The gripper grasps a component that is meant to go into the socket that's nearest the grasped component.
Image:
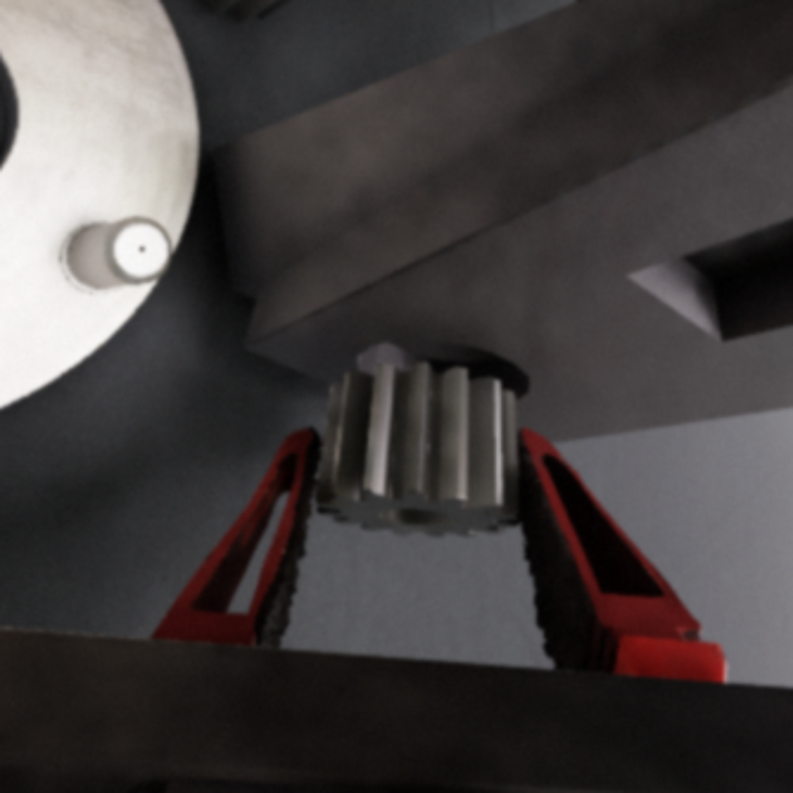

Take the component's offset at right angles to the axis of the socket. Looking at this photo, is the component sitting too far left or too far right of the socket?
It's sitting too far left.
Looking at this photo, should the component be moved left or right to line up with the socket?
It should be moved right.
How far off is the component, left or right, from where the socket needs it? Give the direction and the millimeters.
3.9 mm left
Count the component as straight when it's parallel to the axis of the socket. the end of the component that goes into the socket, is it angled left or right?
left
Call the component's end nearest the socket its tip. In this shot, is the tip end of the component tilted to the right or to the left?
It's tilted to the left.
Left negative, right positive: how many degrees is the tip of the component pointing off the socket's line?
-5°
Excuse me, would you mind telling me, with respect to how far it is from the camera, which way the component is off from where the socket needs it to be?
Too near the camera
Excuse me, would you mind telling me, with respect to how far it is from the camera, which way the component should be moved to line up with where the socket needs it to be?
Farther from the camera
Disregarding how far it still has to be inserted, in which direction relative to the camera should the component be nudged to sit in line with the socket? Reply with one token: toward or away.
away
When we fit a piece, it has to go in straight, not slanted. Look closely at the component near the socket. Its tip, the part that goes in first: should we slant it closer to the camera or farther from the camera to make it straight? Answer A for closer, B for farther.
A
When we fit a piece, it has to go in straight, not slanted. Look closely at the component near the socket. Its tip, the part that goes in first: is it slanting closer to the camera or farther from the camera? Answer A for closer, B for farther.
B
